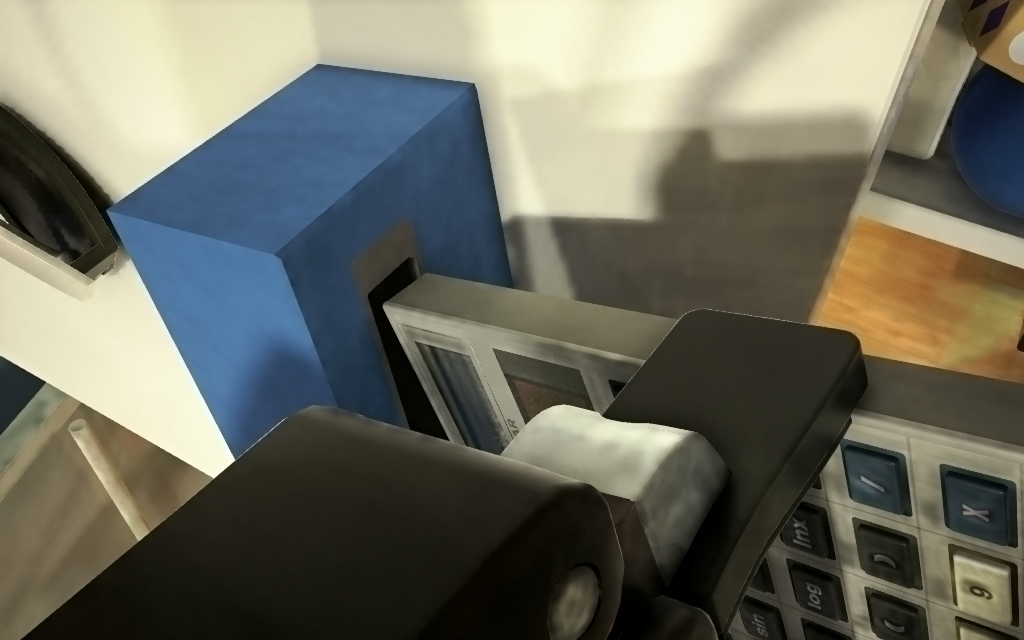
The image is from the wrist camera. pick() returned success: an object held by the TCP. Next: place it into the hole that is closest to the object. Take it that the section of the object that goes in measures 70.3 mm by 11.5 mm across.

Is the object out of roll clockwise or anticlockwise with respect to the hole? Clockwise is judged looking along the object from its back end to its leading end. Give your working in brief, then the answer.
Across its leading end, its midline runs from (456, 455) to (492, 416)
Matched to the hole, that would run from (455, 454) to (493, 416)
So it's rolled about 2° anticlockwise
Answer: Anticlockwise

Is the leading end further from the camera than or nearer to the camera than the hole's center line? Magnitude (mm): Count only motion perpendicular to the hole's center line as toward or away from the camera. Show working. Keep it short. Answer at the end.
Leading end at (474, 435), hole at (434, 419)
Gap along the axis ≈ 9.6 mm
Pushed straight in, it lands at (433, 421)
Its miss has a component of 0.7 px nearer to the camera
Scale that way ≈ 2.66 px/mm
Offset = 0.7 / 2.66 = 0.3 mm
Answer: 0.3 mm nearer

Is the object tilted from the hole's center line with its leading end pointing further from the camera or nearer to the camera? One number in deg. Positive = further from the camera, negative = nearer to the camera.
14
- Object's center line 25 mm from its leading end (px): (578, 471)
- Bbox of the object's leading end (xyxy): [379, 266, 548, 575]
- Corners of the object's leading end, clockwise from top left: (379, 304), (424, 266), (548, 536), (516, 575)
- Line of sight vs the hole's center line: 59 degrees
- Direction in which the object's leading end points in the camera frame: [-0.73, -0.16, 0.67]
